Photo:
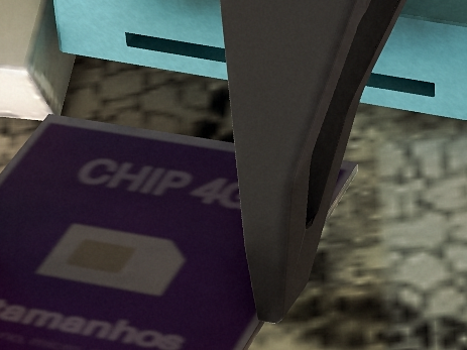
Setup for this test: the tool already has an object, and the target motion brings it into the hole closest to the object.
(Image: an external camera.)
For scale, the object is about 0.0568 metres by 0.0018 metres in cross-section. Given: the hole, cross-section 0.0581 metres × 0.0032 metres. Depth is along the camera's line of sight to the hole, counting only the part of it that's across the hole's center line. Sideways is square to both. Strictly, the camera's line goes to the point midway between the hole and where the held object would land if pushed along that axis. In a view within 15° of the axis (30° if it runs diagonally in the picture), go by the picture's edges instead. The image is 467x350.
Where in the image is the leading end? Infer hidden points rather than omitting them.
[200, 142]
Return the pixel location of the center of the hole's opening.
[276, 64]
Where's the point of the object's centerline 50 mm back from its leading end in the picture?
[85, 301]
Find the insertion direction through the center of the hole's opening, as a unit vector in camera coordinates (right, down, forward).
[0.39, -0.57, 0.72]
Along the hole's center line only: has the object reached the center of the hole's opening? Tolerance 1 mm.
No
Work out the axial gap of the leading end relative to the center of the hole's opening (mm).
26 mm
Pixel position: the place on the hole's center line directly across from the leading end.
[226, 150]
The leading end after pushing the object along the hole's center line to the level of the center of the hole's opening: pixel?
[251, 56]
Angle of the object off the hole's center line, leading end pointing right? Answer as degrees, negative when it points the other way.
3
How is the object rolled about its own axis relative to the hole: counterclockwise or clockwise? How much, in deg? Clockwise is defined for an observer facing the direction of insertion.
Counterclockwise, 1 degree
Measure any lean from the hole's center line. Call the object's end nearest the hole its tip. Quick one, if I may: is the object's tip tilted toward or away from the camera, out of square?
Away
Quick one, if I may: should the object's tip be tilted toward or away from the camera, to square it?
Toward
